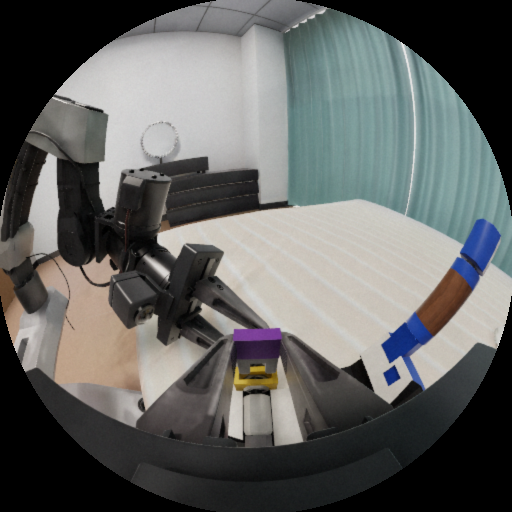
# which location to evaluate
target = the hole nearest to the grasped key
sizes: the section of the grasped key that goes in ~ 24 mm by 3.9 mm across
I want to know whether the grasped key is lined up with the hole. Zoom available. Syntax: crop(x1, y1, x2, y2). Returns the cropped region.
crop(210, 300, 310, 400)
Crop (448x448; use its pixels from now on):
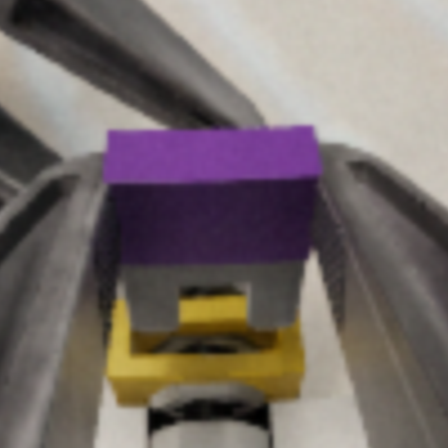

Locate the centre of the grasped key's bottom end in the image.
[213, 327]

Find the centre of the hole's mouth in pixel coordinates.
[204, 338]

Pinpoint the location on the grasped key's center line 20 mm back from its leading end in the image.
[213, 259]

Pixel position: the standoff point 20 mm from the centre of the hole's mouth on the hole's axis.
[201, 291]

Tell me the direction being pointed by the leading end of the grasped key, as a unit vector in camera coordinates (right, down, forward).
[0.01, 0.91, 0.42]

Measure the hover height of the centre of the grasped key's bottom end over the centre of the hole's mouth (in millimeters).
14 mm

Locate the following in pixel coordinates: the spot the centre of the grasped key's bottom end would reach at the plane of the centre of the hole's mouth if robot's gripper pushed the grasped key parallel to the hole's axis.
[214, 356]

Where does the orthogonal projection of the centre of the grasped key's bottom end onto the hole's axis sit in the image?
[202, 307]

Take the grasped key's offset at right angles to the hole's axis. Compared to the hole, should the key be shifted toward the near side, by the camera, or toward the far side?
Toward the far side, 3 mm.

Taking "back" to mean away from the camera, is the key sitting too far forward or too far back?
too far forward

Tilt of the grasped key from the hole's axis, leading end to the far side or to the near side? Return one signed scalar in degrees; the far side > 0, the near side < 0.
-6

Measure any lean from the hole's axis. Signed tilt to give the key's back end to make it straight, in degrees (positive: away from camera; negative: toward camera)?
-6°

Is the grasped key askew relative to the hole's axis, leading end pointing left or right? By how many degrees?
left, 1°
